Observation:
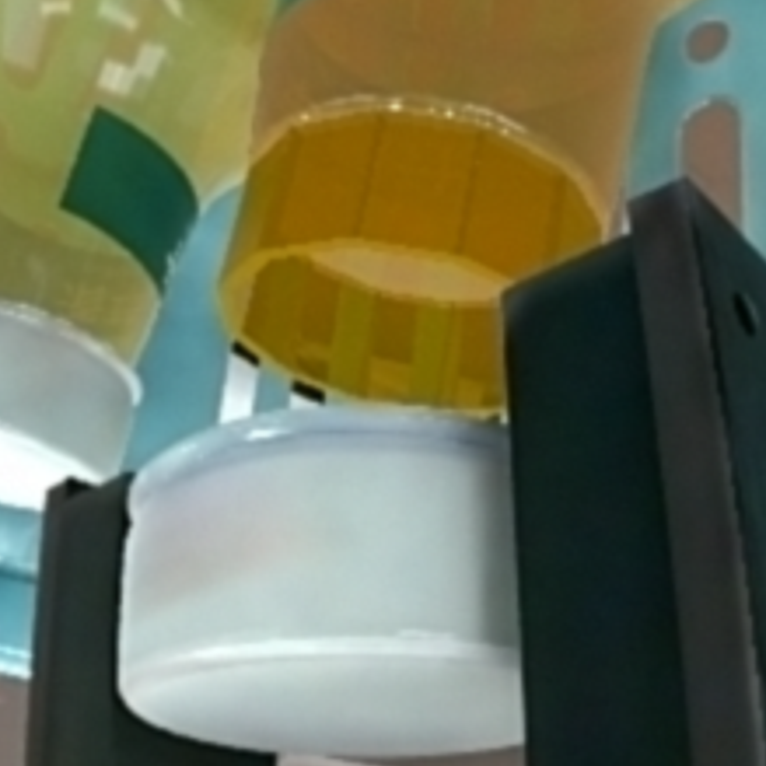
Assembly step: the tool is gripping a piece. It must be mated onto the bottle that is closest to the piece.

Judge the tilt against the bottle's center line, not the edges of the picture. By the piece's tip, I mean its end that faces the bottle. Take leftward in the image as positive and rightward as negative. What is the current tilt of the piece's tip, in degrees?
10°
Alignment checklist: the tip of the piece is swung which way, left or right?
left
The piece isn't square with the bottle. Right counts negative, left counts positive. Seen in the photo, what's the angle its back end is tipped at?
-10°
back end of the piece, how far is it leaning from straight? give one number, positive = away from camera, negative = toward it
-6°
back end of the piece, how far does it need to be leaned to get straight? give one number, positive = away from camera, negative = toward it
+6°
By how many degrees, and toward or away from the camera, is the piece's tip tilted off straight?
6 degrees, away from the camera.
